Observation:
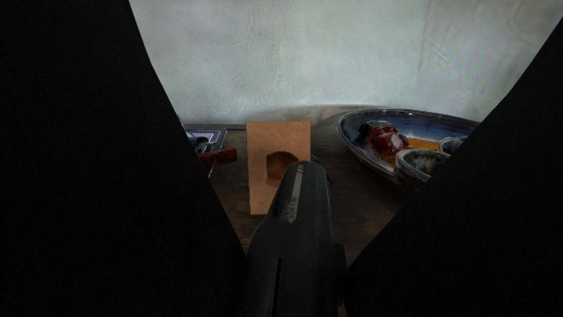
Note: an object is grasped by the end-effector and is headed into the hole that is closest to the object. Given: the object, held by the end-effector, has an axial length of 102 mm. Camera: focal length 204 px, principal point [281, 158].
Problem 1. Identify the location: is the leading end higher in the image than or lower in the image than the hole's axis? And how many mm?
Higher, 0.8 mm
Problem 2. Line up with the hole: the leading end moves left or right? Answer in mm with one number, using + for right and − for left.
-17.2
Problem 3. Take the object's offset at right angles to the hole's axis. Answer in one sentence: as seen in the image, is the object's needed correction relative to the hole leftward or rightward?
Its needed correction is leftward.
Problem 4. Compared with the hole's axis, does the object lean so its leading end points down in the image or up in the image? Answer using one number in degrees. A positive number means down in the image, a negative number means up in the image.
-18
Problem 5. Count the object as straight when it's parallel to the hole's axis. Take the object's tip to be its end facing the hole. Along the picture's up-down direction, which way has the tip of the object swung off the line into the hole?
Upward
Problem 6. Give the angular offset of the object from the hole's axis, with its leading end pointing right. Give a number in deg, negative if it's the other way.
9
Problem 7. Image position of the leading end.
[305, 176]
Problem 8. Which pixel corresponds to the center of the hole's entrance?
[280, 170]
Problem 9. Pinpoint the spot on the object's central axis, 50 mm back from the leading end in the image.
[298, 233]
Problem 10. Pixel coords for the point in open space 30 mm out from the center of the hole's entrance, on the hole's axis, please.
[279, 180]
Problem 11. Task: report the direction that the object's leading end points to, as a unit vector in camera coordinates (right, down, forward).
[0.16, -0.46, 0.87]
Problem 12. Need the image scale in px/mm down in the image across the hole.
1.2
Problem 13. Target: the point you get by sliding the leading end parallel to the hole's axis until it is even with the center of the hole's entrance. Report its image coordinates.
[302, 169]
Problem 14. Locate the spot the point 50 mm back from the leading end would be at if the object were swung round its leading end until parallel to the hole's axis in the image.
[316, 205]
